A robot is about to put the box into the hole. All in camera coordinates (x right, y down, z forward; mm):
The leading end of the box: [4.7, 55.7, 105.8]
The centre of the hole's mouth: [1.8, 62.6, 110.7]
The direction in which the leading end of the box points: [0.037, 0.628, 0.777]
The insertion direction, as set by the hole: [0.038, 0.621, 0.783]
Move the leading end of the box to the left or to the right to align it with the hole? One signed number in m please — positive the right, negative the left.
-0.003
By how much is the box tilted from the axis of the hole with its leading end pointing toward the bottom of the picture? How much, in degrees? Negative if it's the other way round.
+1
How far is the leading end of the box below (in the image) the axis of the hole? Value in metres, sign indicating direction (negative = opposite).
-0.002
